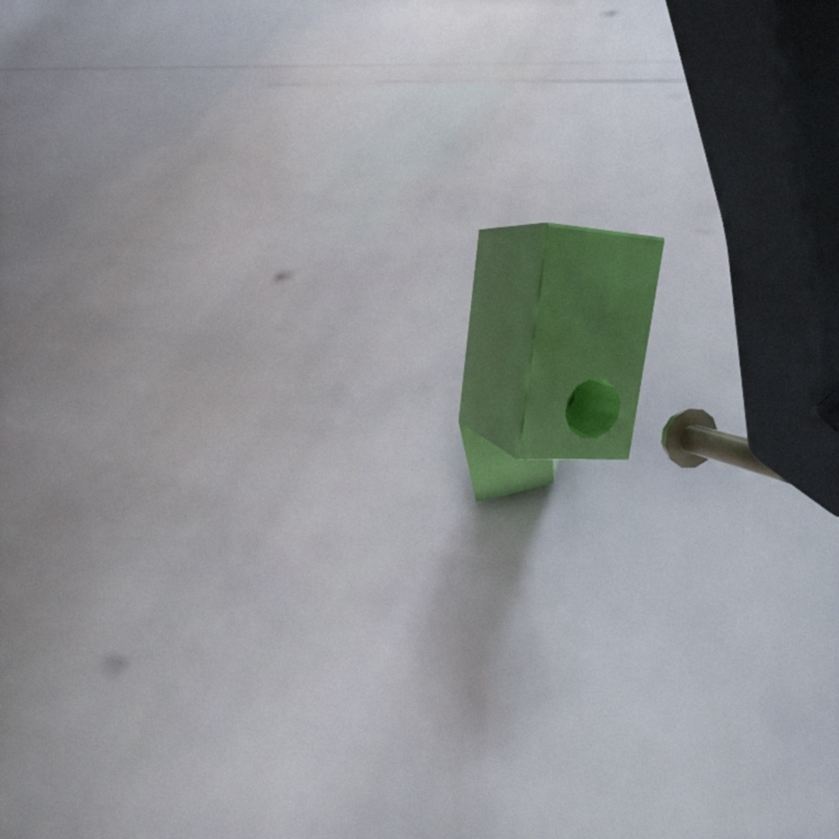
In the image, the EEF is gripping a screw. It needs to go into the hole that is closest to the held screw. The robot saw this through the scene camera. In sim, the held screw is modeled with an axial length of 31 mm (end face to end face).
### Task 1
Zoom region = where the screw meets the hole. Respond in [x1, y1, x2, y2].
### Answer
[490, 270, 810, 590]
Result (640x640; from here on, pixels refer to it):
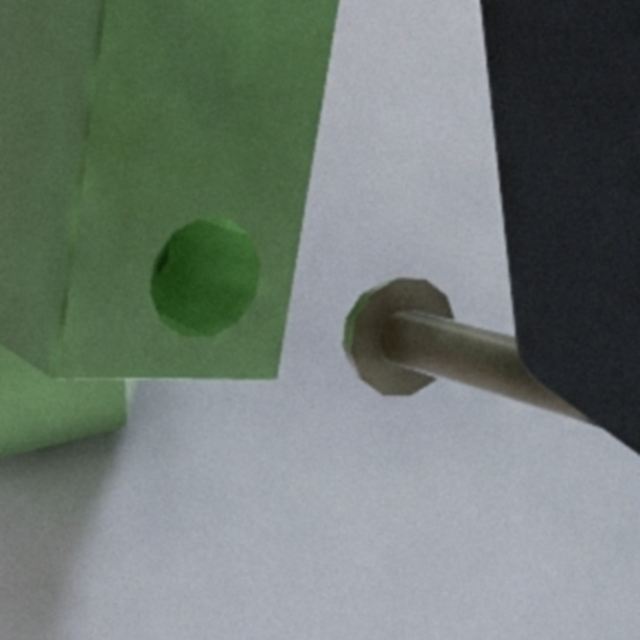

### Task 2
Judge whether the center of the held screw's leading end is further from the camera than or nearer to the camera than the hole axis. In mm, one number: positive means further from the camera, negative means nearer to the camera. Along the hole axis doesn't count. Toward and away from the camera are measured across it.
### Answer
-1.1

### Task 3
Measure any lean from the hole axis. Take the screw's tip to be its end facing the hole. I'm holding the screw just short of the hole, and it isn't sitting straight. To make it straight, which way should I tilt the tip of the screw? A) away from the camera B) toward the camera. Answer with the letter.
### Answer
B

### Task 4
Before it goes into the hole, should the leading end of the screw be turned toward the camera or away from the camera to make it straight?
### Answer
toward

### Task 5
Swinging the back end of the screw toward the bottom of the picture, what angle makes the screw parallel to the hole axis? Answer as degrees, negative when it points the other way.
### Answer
3

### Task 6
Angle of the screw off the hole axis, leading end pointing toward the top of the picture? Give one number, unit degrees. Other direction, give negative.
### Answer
-3

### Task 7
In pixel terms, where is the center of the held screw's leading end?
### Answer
[381, 331]

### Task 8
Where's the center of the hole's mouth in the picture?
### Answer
[205, 278]

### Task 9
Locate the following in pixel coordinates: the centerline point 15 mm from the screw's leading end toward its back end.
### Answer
[509, 366]

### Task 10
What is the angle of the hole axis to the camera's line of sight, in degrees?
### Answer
34°

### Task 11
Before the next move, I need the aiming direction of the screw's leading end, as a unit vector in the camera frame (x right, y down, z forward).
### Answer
[-0.27, -0.15, 0.95]

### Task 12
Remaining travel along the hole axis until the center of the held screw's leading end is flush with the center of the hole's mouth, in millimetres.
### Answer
28.7 mm

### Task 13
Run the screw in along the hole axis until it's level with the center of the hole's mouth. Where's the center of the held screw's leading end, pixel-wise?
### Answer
[202, 264]
